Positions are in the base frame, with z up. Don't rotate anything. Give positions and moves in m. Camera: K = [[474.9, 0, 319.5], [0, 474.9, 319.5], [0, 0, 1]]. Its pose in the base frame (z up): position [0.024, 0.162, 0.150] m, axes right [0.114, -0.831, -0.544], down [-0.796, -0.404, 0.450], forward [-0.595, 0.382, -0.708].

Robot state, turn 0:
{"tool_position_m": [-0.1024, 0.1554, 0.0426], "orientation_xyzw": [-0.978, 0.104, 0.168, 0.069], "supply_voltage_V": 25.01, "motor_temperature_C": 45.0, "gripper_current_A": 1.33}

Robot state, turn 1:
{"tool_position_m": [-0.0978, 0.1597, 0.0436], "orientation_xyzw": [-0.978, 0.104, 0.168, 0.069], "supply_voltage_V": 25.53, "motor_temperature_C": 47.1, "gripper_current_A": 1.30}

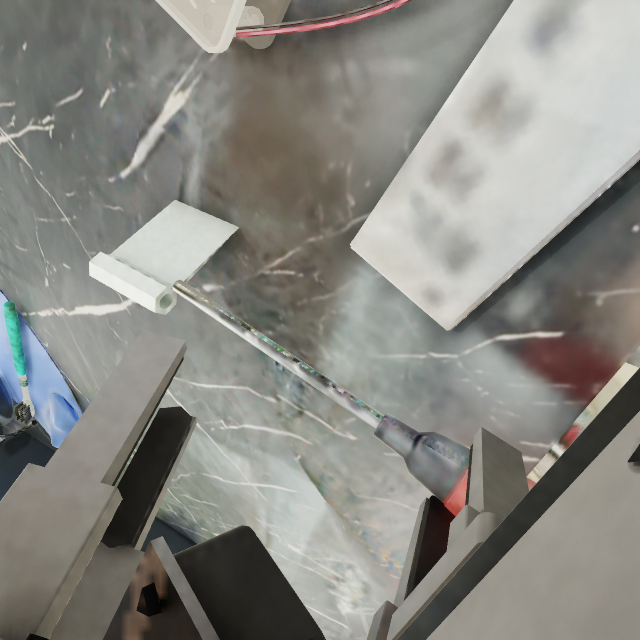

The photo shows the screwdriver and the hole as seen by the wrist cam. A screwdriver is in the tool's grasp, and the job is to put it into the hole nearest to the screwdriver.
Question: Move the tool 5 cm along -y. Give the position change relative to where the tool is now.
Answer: [0.0000, -0.0500, 0.0000]
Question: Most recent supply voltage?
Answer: 25.53 V
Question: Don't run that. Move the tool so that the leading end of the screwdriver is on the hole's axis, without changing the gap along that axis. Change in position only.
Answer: [-0.0069, 0.0000, 0.0043]
